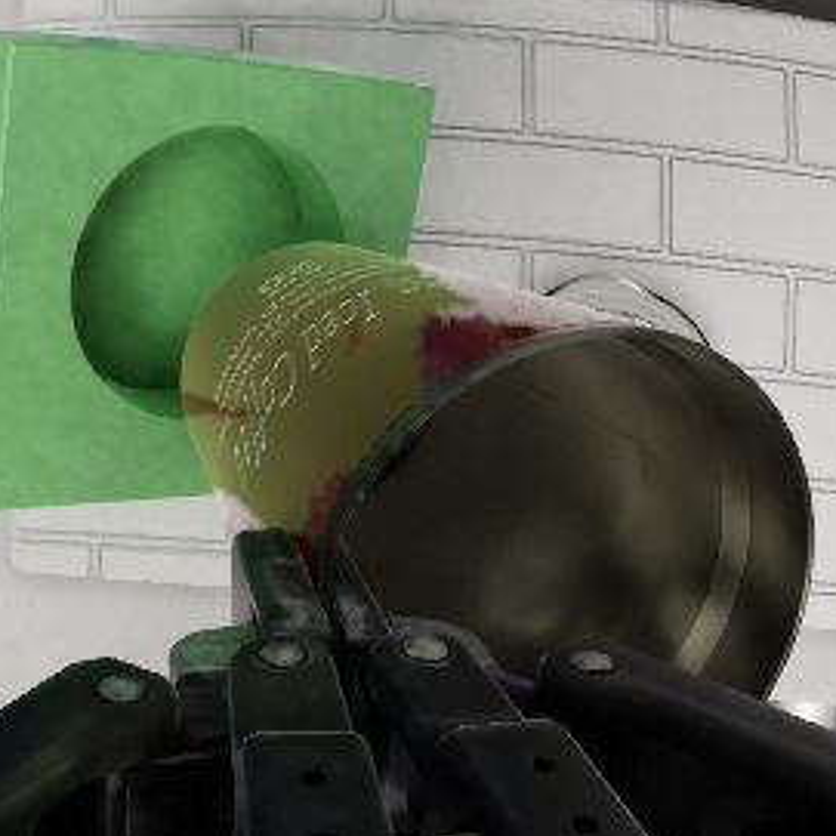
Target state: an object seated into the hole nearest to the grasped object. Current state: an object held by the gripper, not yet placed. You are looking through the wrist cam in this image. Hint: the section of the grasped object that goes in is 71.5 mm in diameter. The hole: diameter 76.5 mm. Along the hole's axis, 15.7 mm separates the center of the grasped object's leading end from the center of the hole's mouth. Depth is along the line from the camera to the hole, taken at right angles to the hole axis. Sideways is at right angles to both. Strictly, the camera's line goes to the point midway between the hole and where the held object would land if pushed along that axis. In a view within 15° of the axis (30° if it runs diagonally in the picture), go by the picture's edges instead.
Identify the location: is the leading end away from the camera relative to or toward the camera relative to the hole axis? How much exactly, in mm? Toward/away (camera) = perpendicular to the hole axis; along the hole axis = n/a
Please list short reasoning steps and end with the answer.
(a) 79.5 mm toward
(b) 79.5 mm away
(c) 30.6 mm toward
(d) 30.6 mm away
Leading end at (313, 377), hole at (215, 277)
Gap along the axis ≈ 15.7 mm
Pushed straight in, it lands at (282, 355)
Its miss has a component of 99.2 px away from the camera
Scale that way ≈ 3.24 px/mm
Offset = 99.2 / 3.24 = 30.6 mm
Answer: d
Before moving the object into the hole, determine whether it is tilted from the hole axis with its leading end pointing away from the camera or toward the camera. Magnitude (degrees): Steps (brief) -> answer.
If it were straight, the object would be seen about 39° from end-on
It's seen about 22° from end-on
Its rear end leans 39 - 22 = 17° toward the camera, so its leading end points away from the camera
Answer: 17° away
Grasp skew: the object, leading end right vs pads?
No
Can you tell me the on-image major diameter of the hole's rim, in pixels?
304
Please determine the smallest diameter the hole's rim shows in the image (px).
261
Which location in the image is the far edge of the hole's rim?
(317, 344)
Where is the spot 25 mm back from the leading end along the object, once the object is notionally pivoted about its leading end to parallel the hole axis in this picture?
(368, 415)
